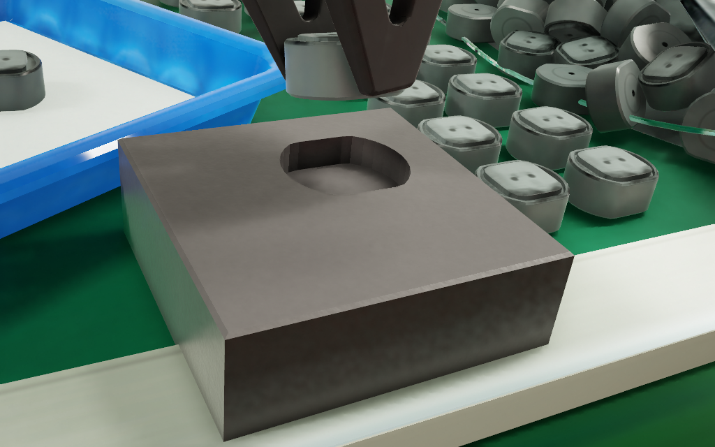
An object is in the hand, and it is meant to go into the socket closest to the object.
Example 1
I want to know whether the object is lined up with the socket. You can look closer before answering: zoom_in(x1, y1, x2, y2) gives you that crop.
zoom_in(210, 0, 450, 240)
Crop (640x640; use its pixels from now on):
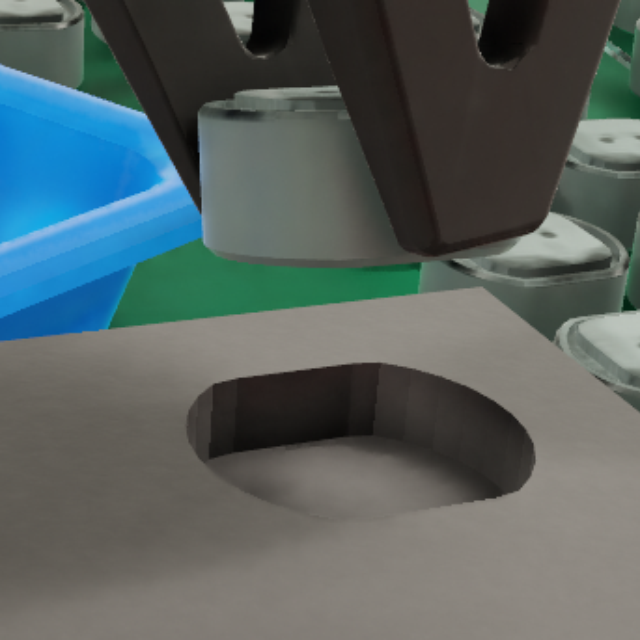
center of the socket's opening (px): [361, 435]
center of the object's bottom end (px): [362, 251]
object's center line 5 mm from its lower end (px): [361, 194]
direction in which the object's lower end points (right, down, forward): [0.01, 0.96, 0.29]
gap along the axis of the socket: 19 mm

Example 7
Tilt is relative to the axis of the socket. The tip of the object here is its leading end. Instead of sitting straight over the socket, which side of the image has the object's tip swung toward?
Right

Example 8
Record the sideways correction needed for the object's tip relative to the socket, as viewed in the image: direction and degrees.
Left, 7°

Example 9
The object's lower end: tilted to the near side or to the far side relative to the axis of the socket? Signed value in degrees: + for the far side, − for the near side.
-15

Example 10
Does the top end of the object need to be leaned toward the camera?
Yes

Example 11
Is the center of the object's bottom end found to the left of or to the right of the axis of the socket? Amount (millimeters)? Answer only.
left, 2 mm

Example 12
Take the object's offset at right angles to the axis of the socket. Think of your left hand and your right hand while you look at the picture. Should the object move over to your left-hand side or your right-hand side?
It should move over to the right-hand side.
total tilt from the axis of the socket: 16 deg
